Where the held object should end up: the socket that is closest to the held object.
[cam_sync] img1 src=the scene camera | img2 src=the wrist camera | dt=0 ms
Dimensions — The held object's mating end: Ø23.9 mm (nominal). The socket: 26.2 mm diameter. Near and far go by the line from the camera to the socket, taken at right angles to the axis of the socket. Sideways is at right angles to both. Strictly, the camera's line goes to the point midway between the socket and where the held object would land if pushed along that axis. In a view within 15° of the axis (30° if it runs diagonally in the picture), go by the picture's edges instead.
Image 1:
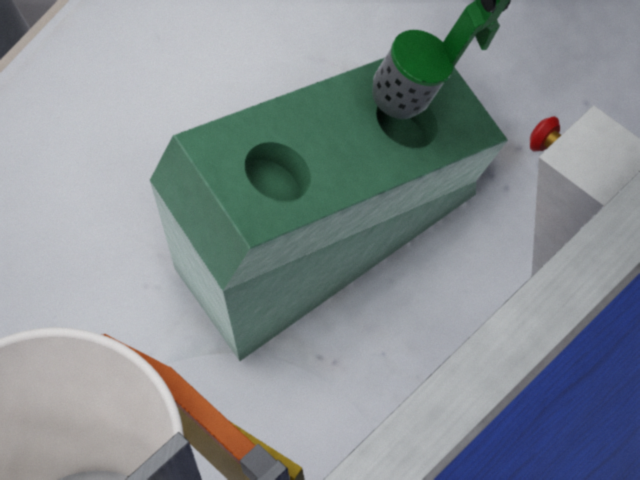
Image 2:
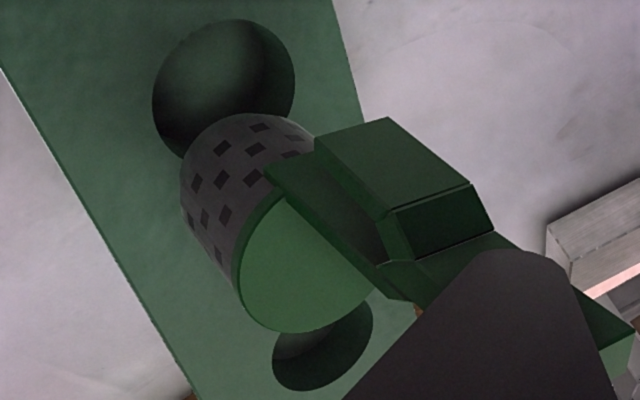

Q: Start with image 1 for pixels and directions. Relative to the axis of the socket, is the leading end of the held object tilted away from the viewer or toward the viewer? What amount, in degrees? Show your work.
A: If it were straight, the held object would be seen about 43° from end-on
It's seen about 44° from end-on
Its back end leans 44 - 43 = 1° away from the viewer, so its leading end points toward the viewer
=> Toward, 1°
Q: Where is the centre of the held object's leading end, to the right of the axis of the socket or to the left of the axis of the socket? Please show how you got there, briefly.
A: Leading end at [396, 98], socket at [407, 120]
Gap along the axis ≈ 10.7 mm
Pushed straight in, it lands at [385, 113]
Its miss has a component of 21.4 px to the left
Scale that way ≈ 2.55 px/mm
Offset = 21.4 / 2.55 = 8.4 mm
=> Left
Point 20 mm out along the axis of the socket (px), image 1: [427, 90]
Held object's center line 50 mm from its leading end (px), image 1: [447, 18]
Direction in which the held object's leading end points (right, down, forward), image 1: [-0.34, 0.52, 0.78]
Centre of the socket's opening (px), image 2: [227, 96]
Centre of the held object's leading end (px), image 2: [237, 171]
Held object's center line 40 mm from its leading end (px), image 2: [374, 307]
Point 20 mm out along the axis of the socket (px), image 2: [283, 141]
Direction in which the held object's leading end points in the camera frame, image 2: [-0.50, -0.44, 0.75]
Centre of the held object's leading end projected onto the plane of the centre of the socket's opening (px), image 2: [211, 146]
